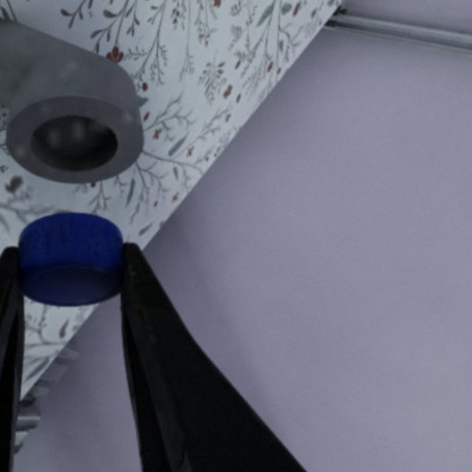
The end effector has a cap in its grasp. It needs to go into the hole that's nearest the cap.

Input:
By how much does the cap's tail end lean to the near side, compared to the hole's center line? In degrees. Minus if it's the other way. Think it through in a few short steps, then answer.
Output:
If it were straight, the cap would be seen about 67° from end-on
It's seen about 62° from end-on
Its tail end leans 67 - 62 = 5° to the near side, so its leading end points to the far side
Answer: 5
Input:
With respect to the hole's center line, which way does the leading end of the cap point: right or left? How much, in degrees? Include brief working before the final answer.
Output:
Leading end at [70, 241]
10 mm back along its center line: [71, 277]
If it were straight, that would be at [69, 278]
The difference has a component of 2.4 px right
At about 3.73 px/mm, that's 2.4 / 3.73 = 0.6 mm
Its tail end leans asin(0.6 / 10) = 3° that way, so its leading end points left
Answer: 3° left
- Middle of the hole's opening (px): [73, 146]
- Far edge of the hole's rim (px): [72, 171]
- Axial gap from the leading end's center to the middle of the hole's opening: 34.9 mm
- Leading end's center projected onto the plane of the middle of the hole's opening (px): [73, 147]
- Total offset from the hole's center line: 0.6 mm
